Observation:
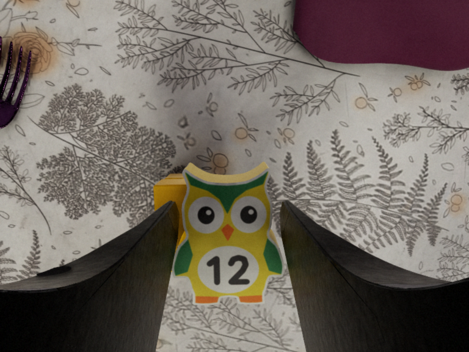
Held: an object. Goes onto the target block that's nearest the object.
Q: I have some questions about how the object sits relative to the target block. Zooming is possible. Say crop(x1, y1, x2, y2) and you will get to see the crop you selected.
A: crop(110, 82, 380, 352)
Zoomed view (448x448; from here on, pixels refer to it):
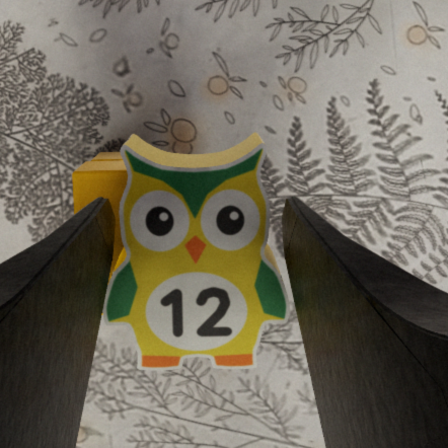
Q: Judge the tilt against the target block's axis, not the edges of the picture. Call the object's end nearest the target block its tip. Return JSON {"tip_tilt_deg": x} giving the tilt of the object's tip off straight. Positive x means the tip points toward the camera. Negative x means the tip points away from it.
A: {"tip_tilt_deg": 5}
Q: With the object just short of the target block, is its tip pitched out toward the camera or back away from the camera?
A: Out toward the camera
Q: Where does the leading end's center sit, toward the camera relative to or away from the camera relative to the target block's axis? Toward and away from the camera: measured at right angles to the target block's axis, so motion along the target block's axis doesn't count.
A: Toward
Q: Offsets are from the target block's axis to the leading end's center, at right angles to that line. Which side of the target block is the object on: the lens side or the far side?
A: the lens side
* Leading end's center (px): (196, 238)
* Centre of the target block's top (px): (115, 244)
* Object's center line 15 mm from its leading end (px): (195, 257)
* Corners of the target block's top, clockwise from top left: (70, 170), (153, 168), (157, 313), (78, 317)
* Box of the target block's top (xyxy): [70, 168, 157, 317]
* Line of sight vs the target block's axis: 18 deg
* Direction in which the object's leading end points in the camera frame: [-0.01, -0.21, 0.98]
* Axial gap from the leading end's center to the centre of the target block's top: 7 mm
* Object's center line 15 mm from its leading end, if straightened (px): (198, 253)
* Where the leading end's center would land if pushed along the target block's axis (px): (195, 232)
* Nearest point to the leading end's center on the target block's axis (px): (112, 250)
